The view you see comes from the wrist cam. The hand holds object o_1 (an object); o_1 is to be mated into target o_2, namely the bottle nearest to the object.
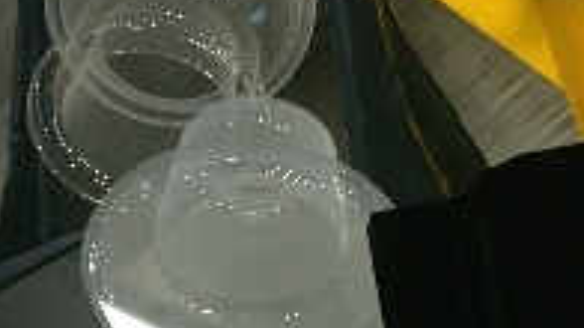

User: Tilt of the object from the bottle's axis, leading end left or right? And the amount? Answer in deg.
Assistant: 1° left
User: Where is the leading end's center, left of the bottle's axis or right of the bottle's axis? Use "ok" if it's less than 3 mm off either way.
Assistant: right
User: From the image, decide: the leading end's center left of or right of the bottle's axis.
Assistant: right
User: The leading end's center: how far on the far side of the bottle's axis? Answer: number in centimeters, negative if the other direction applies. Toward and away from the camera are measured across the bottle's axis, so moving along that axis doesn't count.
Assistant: 0.1
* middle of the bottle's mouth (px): [146, 127]
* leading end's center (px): [256, 159]
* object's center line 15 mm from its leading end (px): [250, 241]
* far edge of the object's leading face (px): [243, 217]
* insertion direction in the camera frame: [0.07, -0.49, 0.87]
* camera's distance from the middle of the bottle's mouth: 13.0 cm
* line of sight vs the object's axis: 40°
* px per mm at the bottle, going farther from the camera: 5.9
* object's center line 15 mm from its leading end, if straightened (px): [248, 239]
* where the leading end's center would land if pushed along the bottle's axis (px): [257, 151]
